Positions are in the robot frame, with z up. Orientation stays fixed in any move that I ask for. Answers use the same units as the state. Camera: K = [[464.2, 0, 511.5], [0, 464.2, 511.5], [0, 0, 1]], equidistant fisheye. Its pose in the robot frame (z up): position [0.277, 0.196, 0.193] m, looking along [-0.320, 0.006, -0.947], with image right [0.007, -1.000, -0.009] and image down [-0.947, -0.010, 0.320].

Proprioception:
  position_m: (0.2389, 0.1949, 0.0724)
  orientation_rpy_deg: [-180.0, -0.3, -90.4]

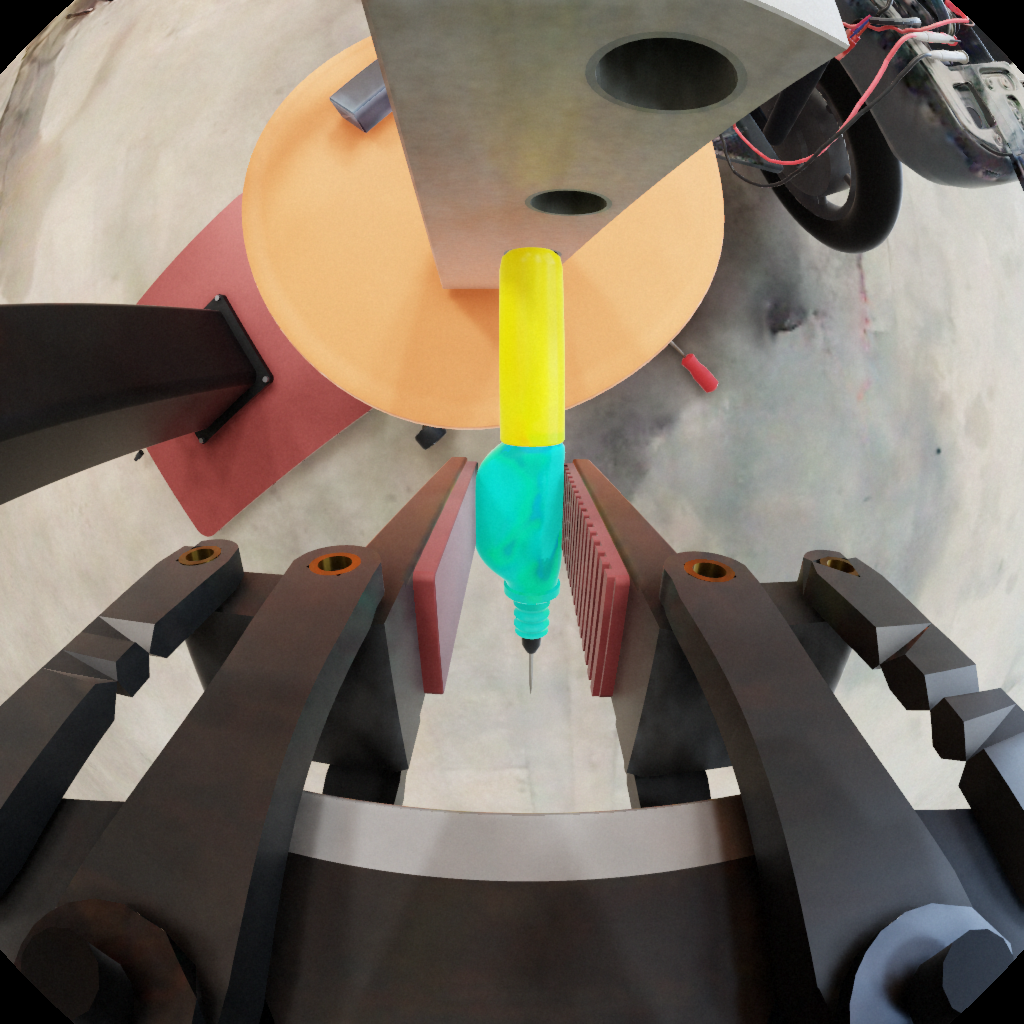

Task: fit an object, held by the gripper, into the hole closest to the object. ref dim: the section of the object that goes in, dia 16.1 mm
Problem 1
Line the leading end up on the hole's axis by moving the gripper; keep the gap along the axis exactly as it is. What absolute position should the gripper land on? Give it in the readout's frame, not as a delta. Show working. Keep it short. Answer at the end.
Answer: Now at (0.2389, 0.1949, 0.0724)
Move by (0.0000, -0.0093, 0.0004)
x: 0.2389 + 0.0000 = 0.2389
y: 0.1949 - 0.0093 = 0.1856
z: 0.0724 + 0.0004 = 0.0728
=> (0.2389, 0.1856, 0.0728)
